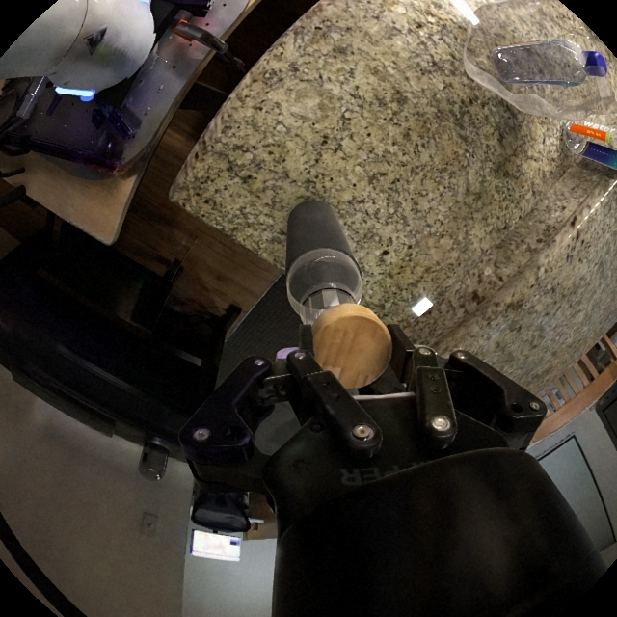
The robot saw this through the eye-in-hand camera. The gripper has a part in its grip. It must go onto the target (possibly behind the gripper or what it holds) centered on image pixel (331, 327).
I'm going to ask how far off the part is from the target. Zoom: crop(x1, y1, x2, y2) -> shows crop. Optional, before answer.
crop(260, 280, 420, 440)
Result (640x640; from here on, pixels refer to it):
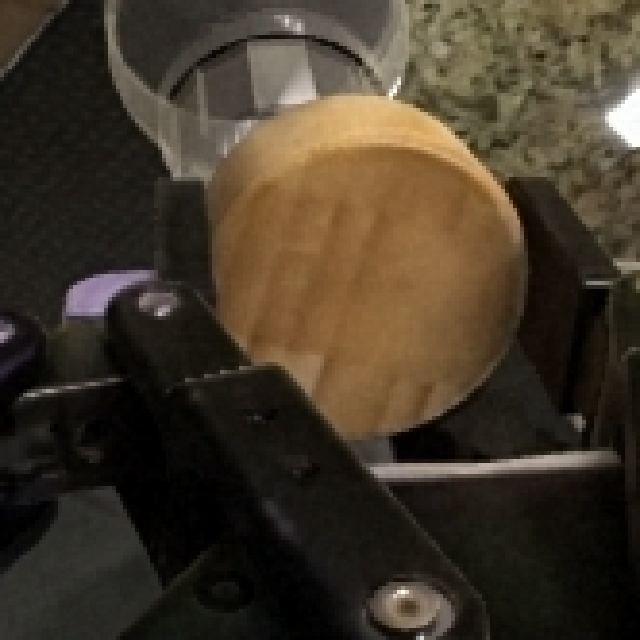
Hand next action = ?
Swing the part's tail end 3.5 deg left and 22.2 deg away from the camera, pivoting on its leading end. Move the part 8.5 mm left and 9.2 mm away from the camera. Then slide it straight on.
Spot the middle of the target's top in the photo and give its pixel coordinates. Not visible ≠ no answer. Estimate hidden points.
(286, 193)
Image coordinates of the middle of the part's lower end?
(345, 239)
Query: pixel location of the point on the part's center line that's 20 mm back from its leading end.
(366, 289)
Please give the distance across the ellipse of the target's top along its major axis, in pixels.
229 px
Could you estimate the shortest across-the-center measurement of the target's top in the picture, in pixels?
169 px
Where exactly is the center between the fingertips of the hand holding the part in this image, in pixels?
(349, 228)
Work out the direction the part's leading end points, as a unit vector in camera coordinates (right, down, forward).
[-0.03, -0.26, 0.96]
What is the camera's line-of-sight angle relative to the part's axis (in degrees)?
23.7 deg
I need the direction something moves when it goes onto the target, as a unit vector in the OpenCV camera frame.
[-0.05, -0.61, 0.79]
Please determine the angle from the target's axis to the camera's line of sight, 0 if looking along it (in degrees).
42.5 deg
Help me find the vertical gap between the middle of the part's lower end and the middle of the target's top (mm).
23.8 mm
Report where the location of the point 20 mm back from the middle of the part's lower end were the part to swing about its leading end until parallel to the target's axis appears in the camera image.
(365, 331)
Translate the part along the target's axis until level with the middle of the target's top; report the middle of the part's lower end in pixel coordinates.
(324, 147)
